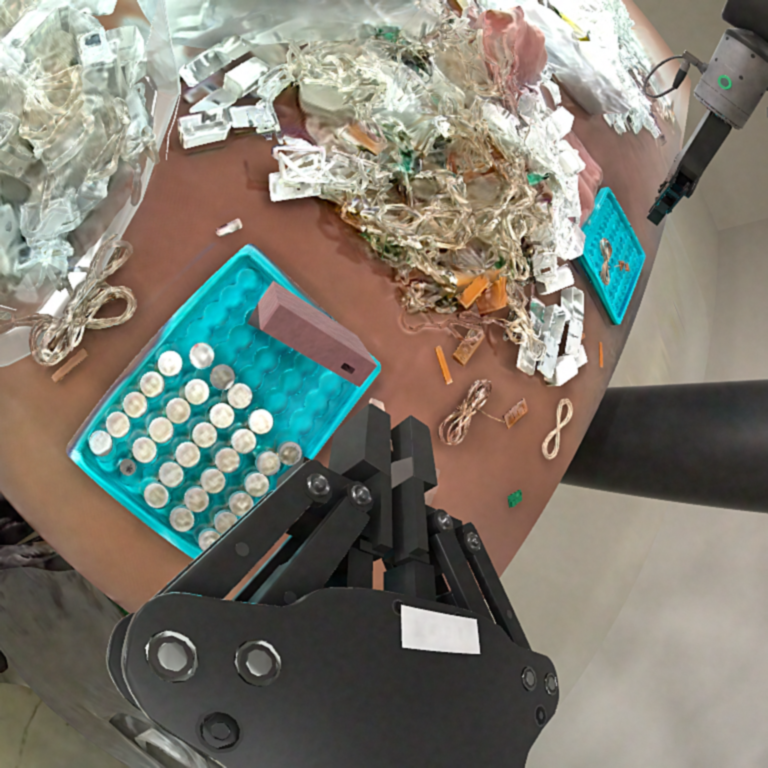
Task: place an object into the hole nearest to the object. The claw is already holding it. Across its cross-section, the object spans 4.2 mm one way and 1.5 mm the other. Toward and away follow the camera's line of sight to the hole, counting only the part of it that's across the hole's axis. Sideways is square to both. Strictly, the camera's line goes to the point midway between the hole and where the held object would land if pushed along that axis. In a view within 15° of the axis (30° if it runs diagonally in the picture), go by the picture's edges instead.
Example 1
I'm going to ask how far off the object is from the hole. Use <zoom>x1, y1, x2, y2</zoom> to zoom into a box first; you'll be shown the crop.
<zoom>310, 330, 410, 430</zoom>
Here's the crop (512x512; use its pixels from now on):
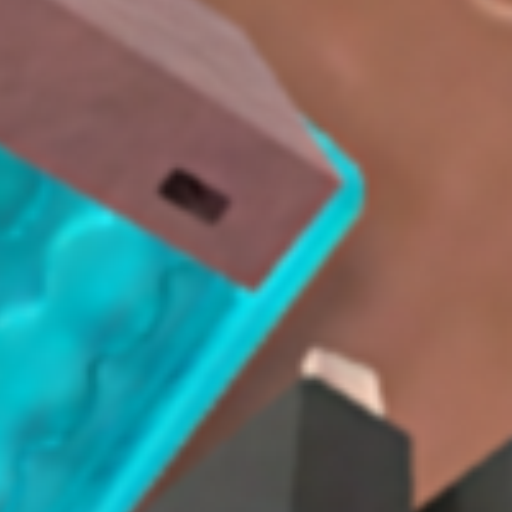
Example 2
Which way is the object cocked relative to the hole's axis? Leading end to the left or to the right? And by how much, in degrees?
Unclear from this view: probably between 4.0° left and 33.0° right. I'd look again from closer, or from another side.
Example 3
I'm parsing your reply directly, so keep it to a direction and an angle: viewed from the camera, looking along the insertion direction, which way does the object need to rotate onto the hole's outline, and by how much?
clockwise 11.8°
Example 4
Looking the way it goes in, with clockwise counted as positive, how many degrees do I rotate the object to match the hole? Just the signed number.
+11.8
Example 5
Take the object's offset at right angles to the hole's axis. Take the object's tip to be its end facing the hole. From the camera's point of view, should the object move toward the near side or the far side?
Toward the near side.
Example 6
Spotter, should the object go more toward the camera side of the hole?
Yes
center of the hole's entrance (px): (194,196)
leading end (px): (339,367)
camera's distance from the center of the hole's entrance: 12.9 cm
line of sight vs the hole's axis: 30.9°
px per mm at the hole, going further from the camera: 13.1
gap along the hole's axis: 20.0 mm
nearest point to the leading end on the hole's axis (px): (278,356)
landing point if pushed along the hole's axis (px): (248,207)
